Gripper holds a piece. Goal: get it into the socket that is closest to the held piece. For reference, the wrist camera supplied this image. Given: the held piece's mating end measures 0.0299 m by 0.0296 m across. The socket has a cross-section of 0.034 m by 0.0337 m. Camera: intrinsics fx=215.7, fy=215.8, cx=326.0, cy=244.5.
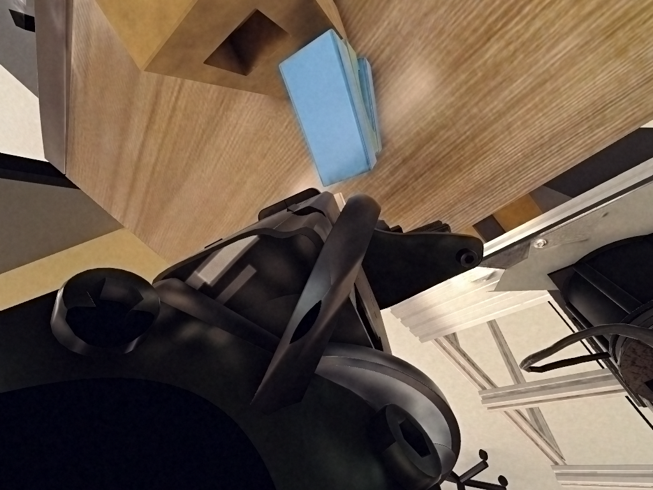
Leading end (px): (317, 202)
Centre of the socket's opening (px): (250, 48)
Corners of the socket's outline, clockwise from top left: (255, 7), (292, 36), (246, 76), (202, 63)
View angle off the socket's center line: 65 deg
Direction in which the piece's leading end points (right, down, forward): [-0.42, -0.89, -0.17]
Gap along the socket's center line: 80.6 mm
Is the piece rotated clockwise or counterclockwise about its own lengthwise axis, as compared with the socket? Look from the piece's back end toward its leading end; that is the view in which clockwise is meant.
Clockwise
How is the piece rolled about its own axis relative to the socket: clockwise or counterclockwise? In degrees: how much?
Clockwise, 17 deg
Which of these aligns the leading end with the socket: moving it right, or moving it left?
Right
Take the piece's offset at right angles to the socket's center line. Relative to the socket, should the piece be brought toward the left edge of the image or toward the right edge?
It should be brought toward the right edge.
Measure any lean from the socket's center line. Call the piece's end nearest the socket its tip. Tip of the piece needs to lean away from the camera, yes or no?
No
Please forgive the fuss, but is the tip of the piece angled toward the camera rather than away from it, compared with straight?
No
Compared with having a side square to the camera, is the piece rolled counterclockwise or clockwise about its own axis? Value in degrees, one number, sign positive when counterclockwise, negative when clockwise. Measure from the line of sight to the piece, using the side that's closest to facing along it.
8
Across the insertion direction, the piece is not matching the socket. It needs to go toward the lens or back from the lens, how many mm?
Back from the lens, 2.1 mm.
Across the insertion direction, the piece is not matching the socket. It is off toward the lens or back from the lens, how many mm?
Toward the lens, 2.1 mm.
